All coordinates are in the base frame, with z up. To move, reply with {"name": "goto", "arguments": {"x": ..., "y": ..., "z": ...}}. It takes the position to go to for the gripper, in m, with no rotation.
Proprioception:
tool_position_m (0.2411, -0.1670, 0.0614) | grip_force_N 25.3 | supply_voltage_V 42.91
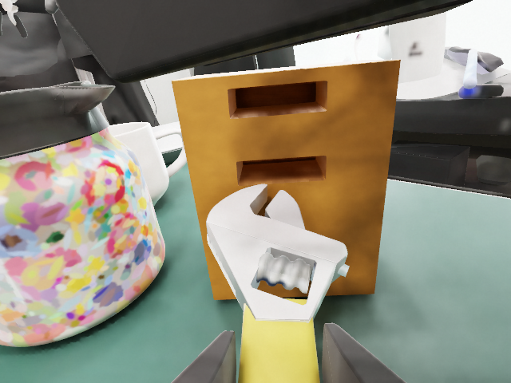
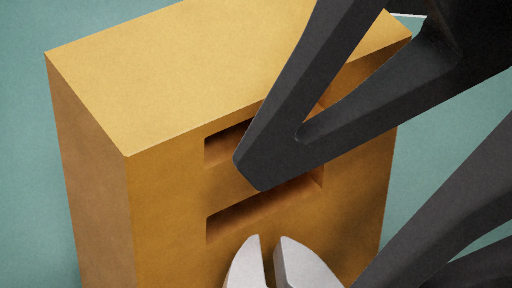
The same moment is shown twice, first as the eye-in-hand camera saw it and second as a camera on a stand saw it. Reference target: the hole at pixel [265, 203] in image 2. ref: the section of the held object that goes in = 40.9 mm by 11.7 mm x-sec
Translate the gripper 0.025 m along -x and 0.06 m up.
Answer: {"name": "goto", "arguments": {"x": 0.2161, "y": -0.1670, "z": 0.1214}}
